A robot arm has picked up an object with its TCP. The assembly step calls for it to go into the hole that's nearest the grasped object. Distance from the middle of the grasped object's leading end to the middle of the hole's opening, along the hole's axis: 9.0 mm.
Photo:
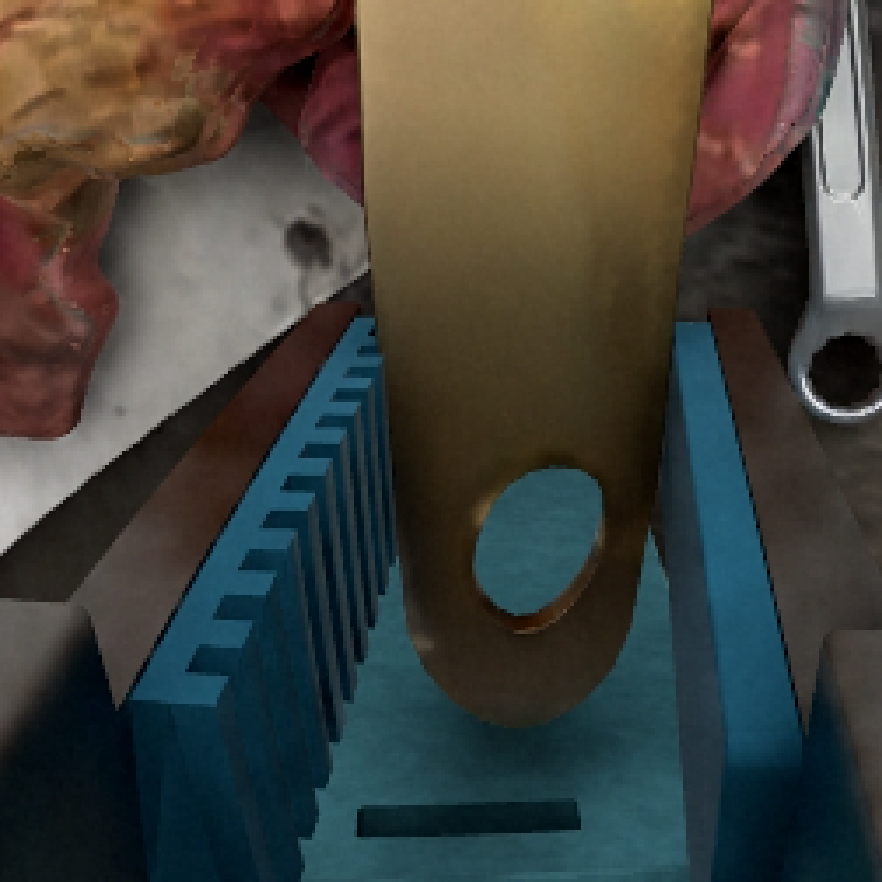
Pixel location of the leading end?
(520, 720)
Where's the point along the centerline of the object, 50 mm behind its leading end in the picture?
(520, 117)
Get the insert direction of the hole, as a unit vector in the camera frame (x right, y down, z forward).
[-0.03, 0.91, 0.41]
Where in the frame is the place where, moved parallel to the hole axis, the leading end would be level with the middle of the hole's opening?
(522, 799)
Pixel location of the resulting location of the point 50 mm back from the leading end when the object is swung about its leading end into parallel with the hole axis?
(512, 115)
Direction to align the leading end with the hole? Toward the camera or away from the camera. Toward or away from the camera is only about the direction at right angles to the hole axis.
Toward
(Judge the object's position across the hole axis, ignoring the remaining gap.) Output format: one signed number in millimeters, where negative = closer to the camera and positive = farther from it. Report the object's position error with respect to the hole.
2
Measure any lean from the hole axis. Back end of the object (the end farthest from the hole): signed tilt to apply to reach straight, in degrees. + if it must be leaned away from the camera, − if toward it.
2°
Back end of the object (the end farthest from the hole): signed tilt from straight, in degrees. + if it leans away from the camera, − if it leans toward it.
-2°
